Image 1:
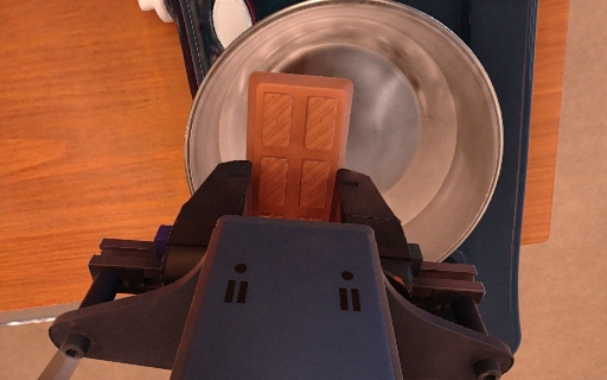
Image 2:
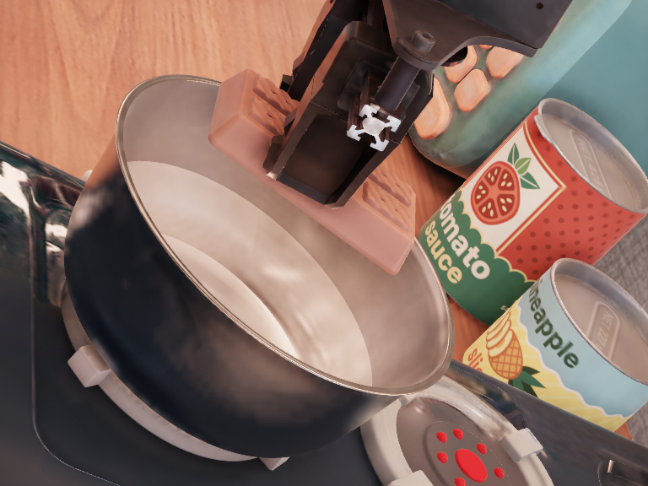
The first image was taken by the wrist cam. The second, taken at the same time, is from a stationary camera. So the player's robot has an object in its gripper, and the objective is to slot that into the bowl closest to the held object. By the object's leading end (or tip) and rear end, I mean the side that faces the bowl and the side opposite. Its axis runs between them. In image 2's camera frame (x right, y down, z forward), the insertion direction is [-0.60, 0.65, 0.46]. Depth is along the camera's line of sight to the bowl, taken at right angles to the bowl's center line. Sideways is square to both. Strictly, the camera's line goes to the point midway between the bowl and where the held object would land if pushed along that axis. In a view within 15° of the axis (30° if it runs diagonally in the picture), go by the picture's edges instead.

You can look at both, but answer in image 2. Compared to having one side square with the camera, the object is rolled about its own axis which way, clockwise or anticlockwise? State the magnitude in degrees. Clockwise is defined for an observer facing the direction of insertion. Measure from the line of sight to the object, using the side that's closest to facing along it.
18° anticlockwise
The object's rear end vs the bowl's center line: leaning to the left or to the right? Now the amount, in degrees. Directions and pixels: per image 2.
2° right
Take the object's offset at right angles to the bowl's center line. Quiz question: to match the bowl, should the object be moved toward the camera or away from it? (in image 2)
Toward it
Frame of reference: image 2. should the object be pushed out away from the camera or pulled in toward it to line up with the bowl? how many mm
pulled in toward the camera, 16.9 mm
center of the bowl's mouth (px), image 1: (342, 167)
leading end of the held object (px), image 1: (294, 171)
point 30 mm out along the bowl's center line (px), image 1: (350, 202)
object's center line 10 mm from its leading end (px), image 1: (293, 181)
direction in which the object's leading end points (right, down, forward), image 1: [-0.01, -0.36, 0.93]
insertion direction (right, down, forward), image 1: [0.00, -0.40, 0.92]
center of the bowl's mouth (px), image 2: (293, 227)
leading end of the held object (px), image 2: (306, 179)
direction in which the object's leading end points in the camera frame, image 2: [-0.64, 0.63, 0.45]
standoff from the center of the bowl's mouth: 5.5 mm
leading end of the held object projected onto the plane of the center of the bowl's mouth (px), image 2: (295, 192)
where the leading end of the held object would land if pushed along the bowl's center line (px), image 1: (294, 166)
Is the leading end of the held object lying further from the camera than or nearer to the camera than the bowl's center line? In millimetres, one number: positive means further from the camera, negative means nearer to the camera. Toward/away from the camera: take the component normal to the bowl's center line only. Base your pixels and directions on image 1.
-2.3
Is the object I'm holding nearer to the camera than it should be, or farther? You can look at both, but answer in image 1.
It's nearer than it should be.
